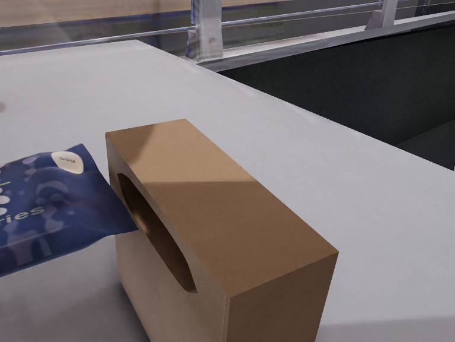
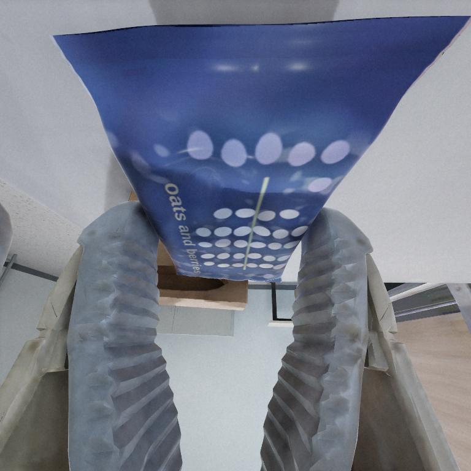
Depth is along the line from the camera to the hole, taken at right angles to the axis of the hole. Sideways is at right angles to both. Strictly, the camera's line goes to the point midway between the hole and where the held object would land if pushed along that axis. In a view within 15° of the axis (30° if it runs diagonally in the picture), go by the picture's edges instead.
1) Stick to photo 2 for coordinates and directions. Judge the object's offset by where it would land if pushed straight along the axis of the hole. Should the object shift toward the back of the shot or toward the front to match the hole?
Toward the back
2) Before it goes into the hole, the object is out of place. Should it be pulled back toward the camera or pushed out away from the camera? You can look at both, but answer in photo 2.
Pushed out
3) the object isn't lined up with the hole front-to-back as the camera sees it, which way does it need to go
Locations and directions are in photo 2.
back, away from the camera
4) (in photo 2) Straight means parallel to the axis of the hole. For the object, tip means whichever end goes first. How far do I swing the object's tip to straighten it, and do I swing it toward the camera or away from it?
4°, away from the camera
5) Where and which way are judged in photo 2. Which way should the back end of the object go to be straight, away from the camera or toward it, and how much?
Toward the camera, 4 degrees.
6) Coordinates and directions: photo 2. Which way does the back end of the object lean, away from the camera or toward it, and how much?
Away from the camera, 4 degrees.
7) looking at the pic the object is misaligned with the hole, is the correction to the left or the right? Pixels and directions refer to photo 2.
to the left
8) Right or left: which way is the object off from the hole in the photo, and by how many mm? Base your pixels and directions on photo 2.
Right, 31 mm
